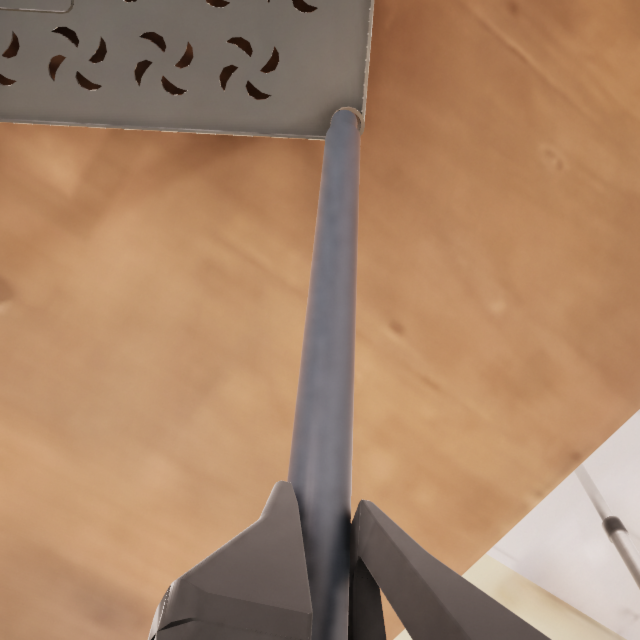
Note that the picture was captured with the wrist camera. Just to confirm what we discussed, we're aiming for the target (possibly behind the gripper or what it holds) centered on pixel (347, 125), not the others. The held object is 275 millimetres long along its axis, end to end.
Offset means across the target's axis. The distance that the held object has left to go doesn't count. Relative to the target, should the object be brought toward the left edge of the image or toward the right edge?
It should be brought toward the right edge.
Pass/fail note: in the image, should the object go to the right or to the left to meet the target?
To the right
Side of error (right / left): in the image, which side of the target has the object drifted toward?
Left
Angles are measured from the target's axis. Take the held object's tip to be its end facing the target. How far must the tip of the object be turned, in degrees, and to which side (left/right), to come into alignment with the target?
3.9 degrees, left
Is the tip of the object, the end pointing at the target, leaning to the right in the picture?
Yes
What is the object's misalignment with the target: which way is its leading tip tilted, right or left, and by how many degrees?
Right, 3.9 degrees
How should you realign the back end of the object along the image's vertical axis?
Tilt it up
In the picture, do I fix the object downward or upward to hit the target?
Fix it downward in the picture.
